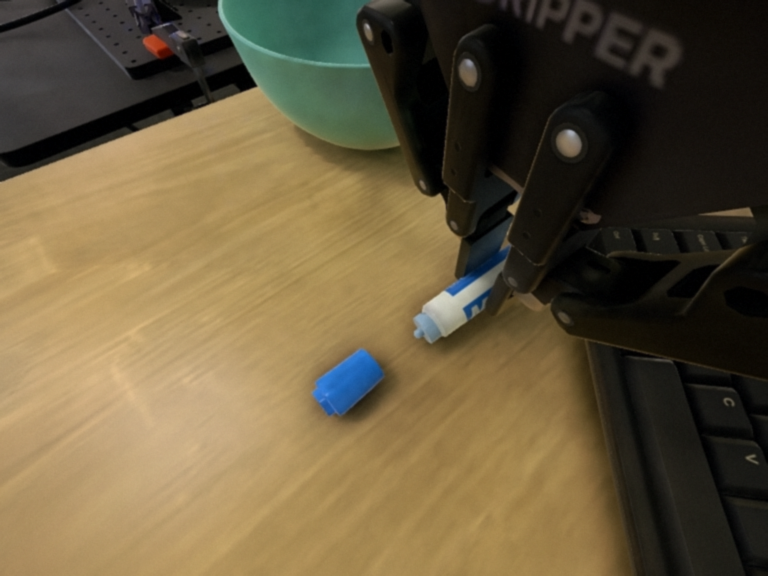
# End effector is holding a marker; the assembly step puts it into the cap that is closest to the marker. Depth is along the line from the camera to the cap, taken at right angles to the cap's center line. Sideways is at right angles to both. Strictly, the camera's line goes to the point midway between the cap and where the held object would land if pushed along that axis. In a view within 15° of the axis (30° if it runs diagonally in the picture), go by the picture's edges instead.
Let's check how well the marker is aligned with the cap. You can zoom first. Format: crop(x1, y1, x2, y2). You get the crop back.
crop(330, 250, 510, 430)
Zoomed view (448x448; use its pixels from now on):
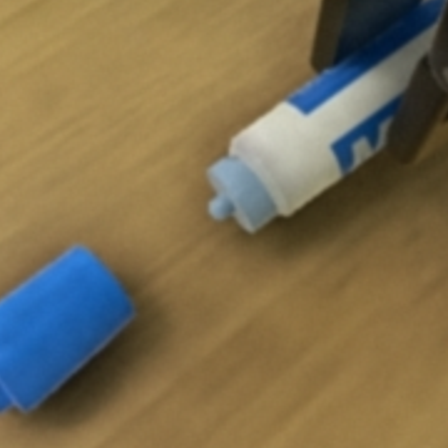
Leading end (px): (210, 214)
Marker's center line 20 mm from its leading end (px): (299, 151)
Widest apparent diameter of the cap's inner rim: 82 px
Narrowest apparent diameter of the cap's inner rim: 14 px
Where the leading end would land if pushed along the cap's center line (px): (120, 293)
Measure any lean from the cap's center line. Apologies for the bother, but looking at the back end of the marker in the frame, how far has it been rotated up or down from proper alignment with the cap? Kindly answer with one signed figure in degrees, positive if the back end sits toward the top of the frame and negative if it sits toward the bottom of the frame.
-5°
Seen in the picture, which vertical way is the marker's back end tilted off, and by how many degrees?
Down, 5°
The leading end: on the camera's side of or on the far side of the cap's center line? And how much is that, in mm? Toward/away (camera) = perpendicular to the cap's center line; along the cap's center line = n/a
Can't tell exactly from this view: somewhere between 10 mm to the camera's side and 1 mm to the far side. I'd look again from closer, or from another side.
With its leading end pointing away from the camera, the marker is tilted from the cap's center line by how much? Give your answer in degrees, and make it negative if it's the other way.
11
